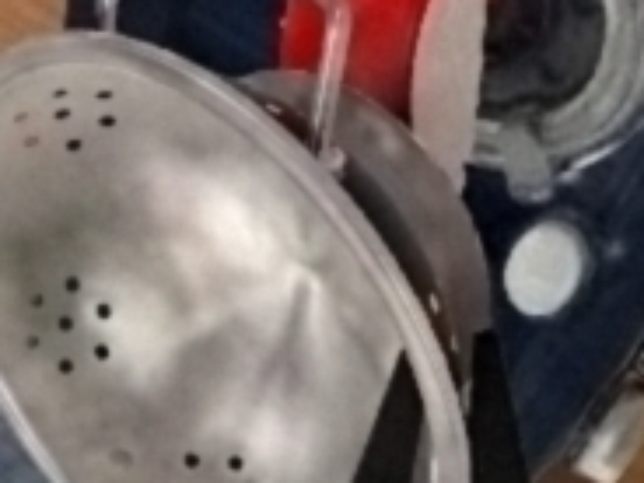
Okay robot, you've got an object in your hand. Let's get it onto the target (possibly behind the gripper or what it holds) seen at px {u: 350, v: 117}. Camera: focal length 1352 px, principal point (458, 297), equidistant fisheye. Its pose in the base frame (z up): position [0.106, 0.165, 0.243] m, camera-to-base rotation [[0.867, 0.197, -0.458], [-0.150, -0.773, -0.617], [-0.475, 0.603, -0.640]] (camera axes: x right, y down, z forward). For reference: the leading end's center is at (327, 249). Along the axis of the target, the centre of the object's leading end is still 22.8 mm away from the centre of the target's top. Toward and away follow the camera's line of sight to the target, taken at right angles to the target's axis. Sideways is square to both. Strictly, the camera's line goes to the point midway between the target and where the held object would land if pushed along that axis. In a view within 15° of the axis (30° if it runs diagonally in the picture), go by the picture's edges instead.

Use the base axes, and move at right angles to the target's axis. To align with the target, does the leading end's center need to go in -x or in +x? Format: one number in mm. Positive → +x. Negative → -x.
-8.1

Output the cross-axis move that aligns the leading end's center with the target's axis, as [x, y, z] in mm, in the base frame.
[-8.1, 9.2, 0.0]

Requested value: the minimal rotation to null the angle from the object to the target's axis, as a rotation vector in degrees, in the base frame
[9, 2, 0]

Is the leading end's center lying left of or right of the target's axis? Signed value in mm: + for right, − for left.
12.3

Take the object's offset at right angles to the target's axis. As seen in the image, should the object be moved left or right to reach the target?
Left

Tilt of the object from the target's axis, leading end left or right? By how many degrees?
right, 8 degrees

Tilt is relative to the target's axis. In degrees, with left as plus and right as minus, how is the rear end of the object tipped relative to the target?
+8°

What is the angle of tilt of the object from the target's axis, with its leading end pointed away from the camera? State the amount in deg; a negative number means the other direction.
4

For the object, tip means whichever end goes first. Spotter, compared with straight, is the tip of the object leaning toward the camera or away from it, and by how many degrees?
Away from the camera, 4°

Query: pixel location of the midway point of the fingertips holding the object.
(456, 360)

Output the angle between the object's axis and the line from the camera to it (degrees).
48 degrees

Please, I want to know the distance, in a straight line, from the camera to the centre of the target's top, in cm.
22.6 cm

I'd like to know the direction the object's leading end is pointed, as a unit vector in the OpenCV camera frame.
[0.53, -0.47, 0.71]

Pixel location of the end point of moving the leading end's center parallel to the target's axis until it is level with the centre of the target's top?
(400, 170)

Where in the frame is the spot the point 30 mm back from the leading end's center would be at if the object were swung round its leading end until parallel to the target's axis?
(216, 371)
